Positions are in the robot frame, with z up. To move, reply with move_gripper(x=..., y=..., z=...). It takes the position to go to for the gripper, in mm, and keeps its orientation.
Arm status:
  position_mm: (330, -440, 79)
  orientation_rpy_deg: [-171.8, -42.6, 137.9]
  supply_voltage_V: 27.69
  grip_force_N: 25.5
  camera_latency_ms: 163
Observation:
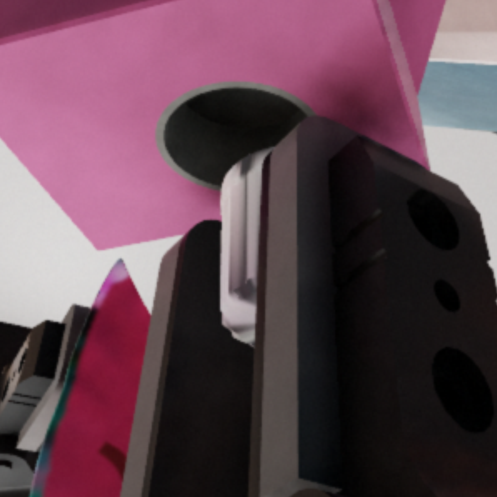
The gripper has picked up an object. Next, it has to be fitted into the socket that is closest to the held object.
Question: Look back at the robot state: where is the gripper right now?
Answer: (330, -440, 79)
